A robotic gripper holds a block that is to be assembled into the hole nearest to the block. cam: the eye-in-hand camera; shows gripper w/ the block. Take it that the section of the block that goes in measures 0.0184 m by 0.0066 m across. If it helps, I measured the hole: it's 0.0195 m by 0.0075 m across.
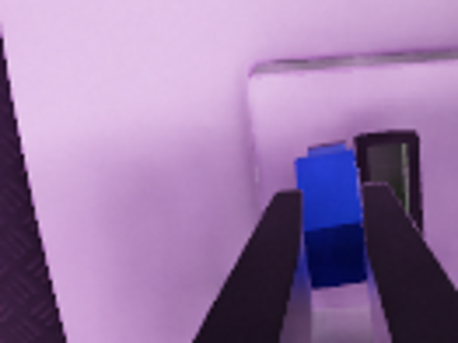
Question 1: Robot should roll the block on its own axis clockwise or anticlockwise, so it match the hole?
clockwise
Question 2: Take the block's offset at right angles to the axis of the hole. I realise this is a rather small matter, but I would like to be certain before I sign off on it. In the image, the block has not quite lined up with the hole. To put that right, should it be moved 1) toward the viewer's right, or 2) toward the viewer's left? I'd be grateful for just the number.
1
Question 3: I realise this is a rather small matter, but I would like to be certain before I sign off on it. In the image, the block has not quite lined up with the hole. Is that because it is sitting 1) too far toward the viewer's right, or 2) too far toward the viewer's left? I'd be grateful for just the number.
2
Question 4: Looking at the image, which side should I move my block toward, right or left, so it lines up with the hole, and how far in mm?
Right, 10 mm
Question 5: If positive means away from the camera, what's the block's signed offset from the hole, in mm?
-6 mm
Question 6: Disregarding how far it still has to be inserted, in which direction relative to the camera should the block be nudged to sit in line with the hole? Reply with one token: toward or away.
away
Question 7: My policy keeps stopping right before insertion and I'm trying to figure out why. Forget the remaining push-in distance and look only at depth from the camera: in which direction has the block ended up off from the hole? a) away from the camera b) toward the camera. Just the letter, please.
b
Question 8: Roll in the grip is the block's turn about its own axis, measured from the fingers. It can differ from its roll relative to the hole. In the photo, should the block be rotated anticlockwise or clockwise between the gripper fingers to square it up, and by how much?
It should be rotated 5.6° clockwise between the fingers.
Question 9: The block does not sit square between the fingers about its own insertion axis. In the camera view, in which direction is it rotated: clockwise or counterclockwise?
Counterclockwise
